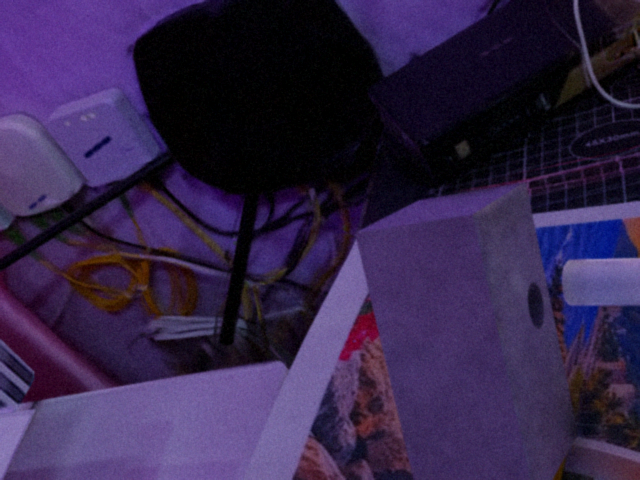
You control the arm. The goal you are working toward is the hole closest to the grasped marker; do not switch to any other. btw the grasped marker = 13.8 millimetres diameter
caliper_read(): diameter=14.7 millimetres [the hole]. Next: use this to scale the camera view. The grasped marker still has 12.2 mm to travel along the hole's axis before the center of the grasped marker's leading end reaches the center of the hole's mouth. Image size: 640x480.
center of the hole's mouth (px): [536, 305]
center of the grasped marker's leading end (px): [565, 282]
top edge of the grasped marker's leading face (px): [564, 259]
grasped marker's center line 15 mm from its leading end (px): [617, 281]
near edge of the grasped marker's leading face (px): [560, 283]
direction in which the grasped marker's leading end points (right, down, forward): [-0.89, 0.04, 0.46]
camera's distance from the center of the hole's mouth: 28.0 cm
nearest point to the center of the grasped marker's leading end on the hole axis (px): [574, 301]
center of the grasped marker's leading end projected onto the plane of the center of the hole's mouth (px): [526, 286]

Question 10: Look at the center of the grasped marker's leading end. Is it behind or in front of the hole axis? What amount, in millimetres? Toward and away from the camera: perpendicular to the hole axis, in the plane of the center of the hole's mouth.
in front, 6.6 mm

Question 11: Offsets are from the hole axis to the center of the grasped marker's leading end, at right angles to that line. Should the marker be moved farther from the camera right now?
Yes

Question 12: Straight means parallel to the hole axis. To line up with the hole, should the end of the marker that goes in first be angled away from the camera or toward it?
away

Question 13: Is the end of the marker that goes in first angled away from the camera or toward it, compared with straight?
toward

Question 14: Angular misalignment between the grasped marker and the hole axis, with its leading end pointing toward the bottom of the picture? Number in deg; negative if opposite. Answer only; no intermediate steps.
-5

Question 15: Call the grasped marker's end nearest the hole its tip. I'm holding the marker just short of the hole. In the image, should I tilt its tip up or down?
Down
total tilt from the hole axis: 7 degrees
